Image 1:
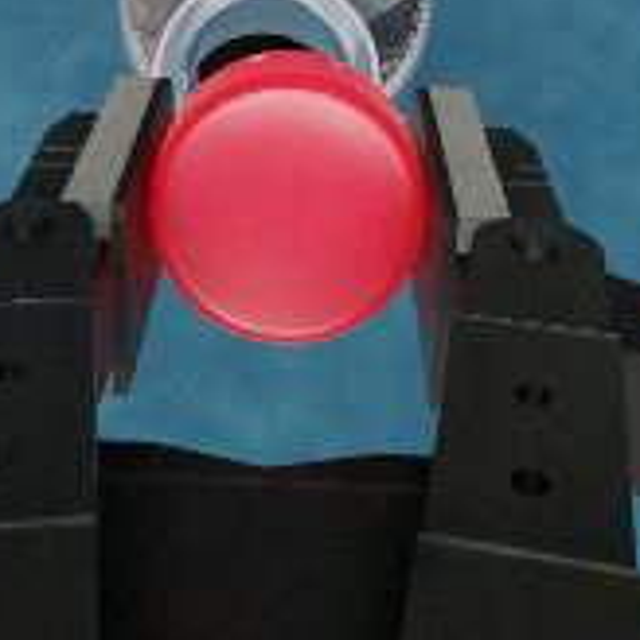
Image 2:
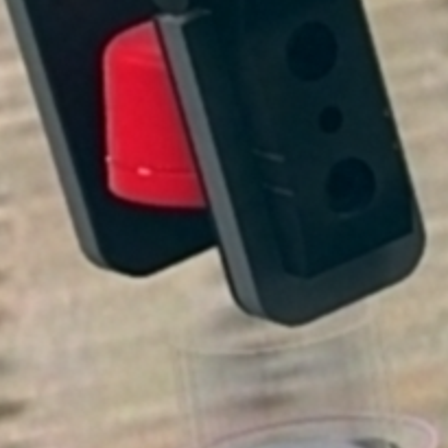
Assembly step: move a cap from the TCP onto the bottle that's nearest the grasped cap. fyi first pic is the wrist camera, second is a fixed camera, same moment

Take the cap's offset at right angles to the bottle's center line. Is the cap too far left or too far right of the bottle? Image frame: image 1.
right

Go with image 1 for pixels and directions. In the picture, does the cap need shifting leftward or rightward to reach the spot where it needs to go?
It needs shifting leftward.

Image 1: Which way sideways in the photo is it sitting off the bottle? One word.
right

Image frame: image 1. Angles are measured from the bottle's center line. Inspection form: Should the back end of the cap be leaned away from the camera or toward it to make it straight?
The back end should be leaned 6° away from the camera.

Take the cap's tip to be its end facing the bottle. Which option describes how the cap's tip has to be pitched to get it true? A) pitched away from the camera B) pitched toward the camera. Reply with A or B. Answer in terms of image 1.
B

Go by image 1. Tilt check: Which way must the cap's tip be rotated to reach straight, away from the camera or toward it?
The tip must be rotated 6° toward the camera.

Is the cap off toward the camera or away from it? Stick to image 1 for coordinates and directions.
away

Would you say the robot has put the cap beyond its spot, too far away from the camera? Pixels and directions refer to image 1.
Yes
